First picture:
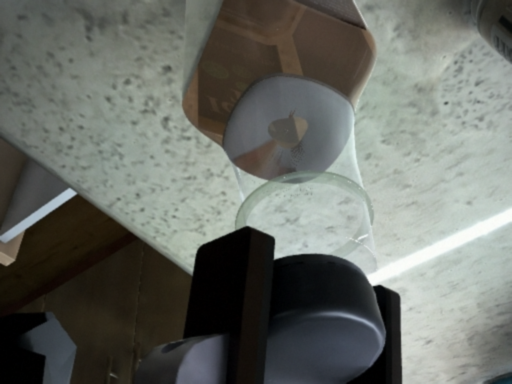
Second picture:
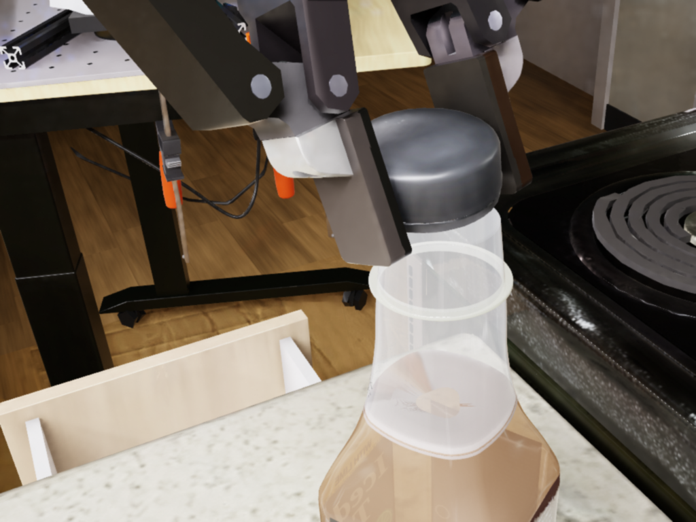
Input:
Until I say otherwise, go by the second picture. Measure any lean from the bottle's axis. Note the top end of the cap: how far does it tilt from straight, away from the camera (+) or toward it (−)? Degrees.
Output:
-4°
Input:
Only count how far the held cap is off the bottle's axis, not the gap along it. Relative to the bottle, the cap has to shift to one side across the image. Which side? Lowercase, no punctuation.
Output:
right
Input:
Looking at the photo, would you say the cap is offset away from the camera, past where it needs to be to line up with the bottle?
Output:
Yes
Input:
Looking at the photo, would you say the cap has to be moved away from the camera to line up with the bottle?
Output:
No
